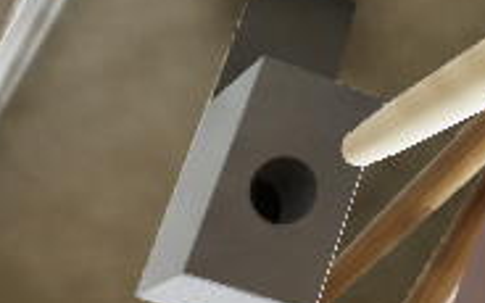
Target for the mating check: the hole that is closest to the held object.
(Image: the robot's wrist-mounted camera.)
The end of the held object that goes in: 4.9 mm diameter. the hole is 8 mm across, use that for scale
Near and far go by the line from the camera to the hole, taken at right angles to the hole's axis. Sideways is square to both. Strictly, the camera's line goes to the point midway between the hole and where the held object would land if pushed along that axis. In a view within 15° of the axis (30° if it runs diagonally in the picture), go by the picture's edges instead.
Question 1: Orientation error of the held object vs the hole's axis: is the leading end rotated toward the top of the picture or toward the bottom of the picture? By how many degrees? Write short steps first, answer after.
Leading end at (356, 149)
30 mm back along its center line: (443, 98)
If it were straight, that would be at (449, 99)
The difference has a component of 3.0 px toward the top of the picture
At about 10.71 px/mm, that's 3.0 / 10.71 = 0.3 mm
Its rear end leans asin(0.3 / 30) = 1° that way, so its leading end points toward the bottom of the picture
Answer: down, 1°
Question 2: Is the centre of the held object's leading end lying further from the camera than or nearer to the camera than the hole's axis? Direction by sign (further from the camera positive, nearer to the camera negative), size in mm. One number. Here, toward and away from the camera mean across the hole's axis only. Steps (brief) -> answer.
Leading end at (356, 149), hole at (284, 190)
Gap along the axis ≈ 20.7 mm
Pushed straight in, it lands at (307, 176)
Its miss has a component of 27.0 px further from the camera
Scale that way ≈ 8.54 px/mm
Offset = 27.0 / 8.54 = 3.2 mm
Answer: 3.2
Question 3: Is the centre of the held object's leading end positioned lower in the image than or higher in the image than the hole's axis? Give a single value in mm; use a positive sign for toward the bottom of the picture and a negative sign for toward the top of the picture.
0.0
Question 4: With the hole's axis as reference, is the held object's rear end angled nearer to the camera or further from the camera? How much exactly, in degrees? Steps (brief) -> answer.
If it were straight, the held object would be seen about 18° from end-on
It's seen about 17° from end-on
Its rear end leans 18 - 17 = 1° nearer to the camera, so its leading end points further from the camera
Answer: nearer, 1°
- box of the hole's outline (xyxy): [249, 156, 317, 224]
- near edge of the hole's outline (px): (253, 207)
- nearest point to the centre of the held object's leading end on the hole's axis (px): (331, 164)
